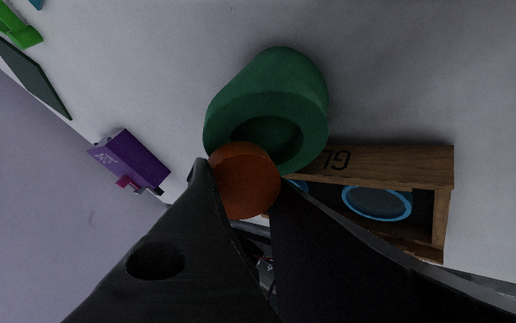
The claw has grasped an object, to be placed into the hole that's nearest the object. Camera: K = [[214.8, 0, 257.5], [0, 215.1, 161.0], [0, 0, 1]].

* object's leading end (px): [239, 173]
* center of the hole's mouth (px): [266, 144]
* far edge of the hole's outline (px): [265, 167]
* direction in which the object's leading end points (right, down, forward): [-0.23, -0.44, 0.87]
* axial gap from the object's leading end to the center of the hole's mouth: 0.0086 m
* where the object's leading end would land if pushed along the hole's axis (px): [239, 160]
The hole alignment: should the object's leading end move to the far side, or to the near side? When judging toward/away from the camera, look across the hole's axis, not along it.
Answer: near side
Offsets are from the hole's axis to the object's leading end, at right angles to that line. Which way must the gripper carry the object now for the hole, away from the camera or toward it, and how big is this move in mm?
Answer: Toward the camera, 11.6 mm.
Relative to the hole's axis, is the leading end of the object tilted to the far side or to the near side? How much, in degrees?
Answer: 25° to the far side
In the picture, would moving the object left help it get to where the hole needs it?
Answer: No
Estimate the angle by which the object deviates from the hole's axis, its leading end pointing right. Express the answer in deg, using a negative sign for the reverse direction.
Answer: -11
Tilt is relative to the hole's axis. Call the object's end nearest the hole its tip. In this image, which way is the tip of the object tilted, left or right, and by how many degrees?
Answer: Left, 11 degrees
